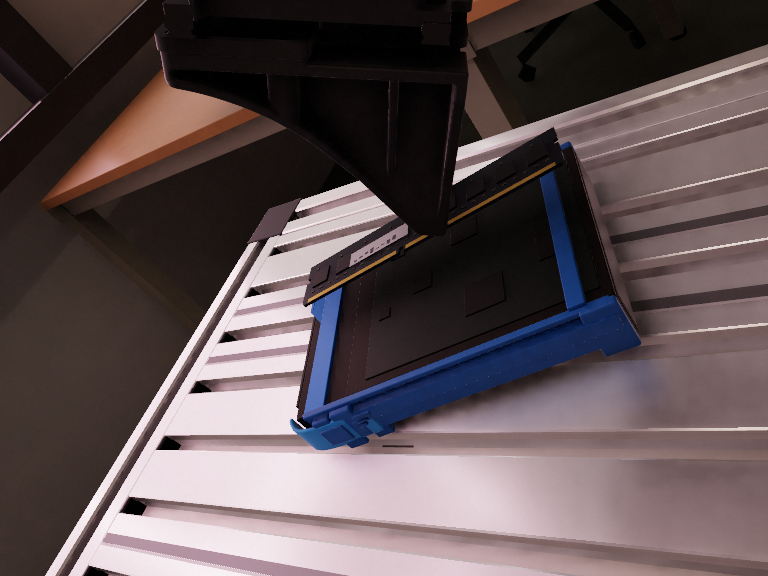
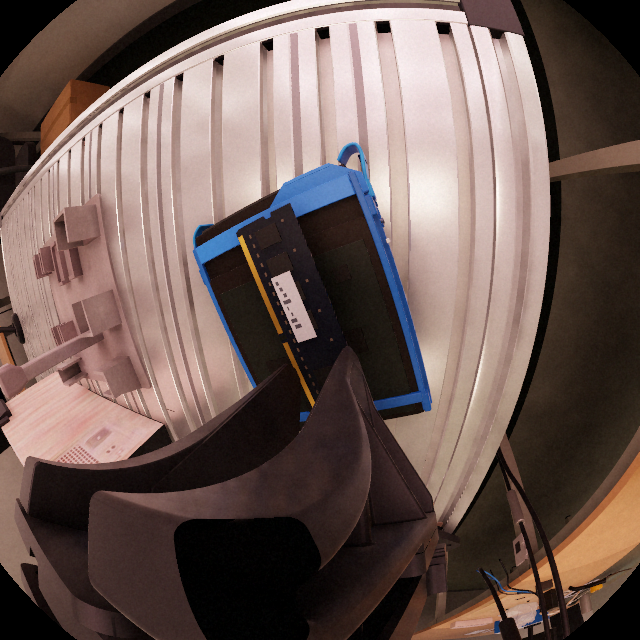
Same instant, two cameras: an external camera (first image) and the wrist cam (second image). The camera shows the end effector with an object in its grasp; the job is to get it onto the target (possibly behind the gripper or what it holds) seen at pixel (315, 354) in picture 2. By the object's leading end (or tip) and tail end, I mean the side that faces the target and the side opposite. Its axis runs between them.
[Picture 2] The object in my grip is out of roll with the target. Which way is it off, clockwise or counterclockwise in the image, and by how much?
Counterclockwise, by 2.0°.
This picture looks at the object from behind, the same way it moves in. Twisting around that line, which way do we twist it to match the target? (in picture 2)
Clockwise.
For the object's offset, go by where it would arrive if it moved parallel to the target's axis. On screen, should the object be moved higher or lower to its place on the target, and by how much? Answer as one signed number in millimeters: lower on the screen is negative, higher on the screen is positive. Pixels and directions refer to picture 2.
-14.2 mm
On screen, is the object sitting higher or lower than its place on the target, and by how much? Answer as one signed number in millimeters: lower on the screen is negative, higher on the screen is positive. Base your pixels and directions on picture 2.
+14.2 mm
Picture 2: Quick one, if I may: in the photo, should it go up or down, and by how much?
Down, 14.2 mm
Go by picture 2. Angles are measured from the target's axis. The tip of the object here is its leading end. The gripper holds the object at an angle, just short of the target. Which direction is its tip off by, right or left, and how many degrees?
Left, 1.6 degrees
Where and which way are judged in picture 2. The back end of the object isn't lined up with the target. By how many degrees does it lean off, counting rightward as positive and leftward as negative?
+1.6°
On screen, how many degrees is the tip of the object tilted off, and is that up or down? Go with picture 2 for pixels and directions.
3.2°, down
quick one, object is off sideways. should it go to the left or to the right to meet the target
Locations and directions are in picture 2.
to the left
